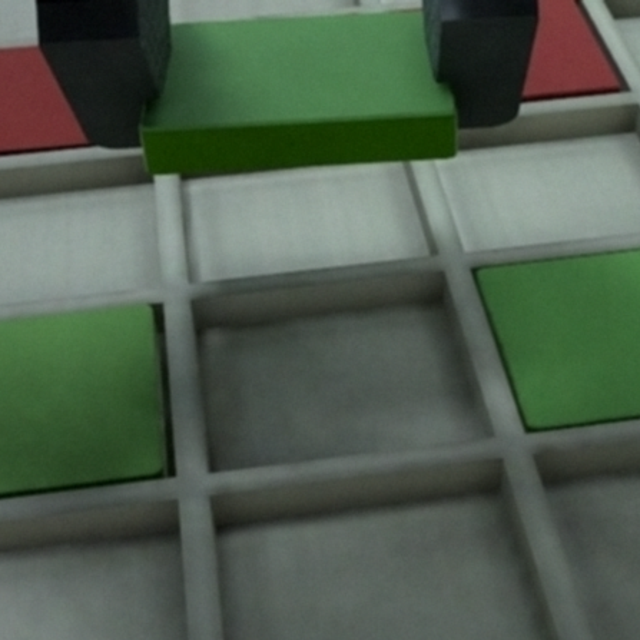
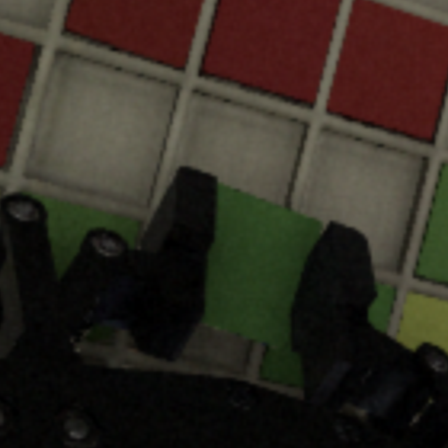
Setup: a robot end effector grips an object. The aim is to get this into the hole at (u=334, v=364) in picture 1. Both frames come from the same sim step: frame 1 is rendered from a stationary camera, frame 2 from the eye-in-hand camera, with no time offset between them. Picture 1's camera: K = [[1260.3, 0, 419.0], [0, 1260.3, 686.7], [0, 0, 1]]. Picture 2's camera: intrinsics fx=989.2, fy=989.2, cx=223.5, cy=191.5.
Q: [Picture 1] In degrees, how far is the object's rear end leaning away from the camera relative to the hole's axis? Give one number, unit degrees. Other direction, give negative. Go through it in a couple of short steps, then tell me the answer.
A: If it were straight, the object would be seen about 63° from end-on
It's seen about 70° from end-on
Its rear end leans 70 - 63 = 7° further from the camera, so its leading end points nearer to the camera
So: +7
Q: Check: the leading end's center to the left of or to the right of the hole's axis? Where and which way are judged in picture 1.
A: left
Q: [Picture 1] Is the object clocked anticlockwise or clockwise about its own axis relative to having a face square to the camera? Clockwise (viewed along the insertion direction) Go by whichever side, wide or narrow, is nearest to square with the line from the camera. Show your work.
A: Across its leading end, its midline runs from x=157, y=116 to x=445, y=100
Square to the camera, that would run from x=157, y=117 to x=444, y=98
So it's rolled about 2° clockwise
So: clockwise
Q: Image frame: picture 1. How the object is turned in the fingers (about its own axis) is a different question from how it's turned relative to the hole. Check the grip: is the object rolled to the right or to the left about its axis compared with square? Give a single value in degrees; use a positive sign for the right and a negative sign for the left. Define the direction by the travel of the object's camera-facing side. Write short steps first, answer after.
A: Across its leading end, its midline runs from x=157, y=116 to x=445, y=100
Square in the fingers, that would run from x=157, y=116 to x=445, y=100
So it's rolled about 0°
So: 0
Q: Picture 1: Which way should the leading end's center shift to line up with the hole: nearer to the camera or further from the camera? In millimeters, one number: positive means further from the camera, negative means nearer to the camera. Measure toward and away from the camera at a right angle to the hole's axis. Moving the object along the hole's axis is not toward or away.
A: -10.4
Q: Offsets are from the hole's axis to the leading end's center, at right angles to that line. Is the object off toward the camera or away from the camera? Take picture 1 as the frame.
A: away from the camera
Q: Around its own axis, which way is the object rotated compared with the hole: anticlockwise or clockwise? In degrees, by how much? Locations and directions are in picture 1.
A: clockwise, 5°
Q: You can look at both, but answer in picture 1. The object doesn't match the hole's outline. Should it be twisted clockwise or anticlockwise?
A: anticlockwise
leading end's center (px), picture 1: x=302, y=108
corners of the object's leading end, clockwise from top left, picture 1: x=168, y=65, x=433, y=51, x=458, y=158, x=145, y=175
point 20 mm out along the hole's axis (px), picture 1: x=317, y=172
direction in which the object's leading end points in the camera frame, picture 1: [0.03, 0.71, 0.70]
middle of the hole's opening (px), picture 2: x=202, y=302
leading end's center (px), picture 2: x=238, y=264
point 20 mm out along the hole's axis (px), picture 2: x=224, y=317
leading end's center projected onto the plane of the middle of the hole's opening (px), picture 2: x=213, y=254
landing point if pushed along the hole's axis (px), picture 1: x=320, y=301
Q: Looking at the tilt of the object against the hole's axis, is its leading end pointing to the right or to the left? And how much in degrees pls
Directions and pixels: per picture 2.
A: left, 3°
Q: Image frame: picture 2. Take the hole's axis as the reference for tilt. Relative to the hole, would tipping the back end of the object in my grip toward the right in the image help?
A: No
